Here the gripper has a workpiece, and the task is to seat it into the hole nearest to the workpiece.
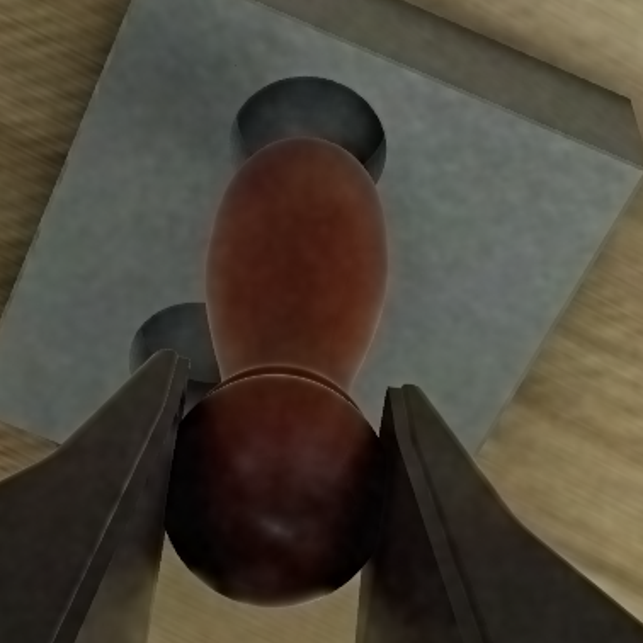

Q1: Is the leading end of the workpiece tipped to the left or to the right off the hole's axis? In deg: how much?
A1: 0°
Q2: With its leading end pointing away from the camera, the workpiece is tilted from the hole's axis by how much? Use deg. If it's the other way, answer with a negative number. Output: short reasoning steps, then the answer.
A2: If it were straight, the workpiece would be seen about 28° from end-on
It's seen about 20° from end-on
Its rear end leans 28 - 20 = 8° nearer to the camera, so its leading end points further from the camera
Answer: 8
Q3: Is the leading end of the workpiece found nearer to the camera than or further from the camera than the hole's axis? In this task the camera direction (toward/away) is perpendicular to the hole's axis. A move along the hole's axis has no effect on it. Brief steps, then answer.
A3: Leading end at (303,203), hole at (307,149)
Gap along the axis ≈ 17.5 mm
Pushed straight in, it lands at (311,138)
Its miss has a component of 11.7 px nearer to the camera
Scale that way ≈ 7.36 px/mm
Offset = 11.7 / 7.36 = 1.6 mm
Answer: nearer
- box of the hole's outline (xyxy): [228, 76, 385, 218]
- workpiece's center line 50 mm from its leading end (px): (282,406)
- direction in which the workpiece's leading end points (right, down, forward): [0.05, -0.34, 0.94]
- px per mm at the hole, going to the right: 8.1
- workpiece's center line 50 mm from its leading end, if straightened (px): (269,469)
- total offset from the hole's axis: 1.6 mm
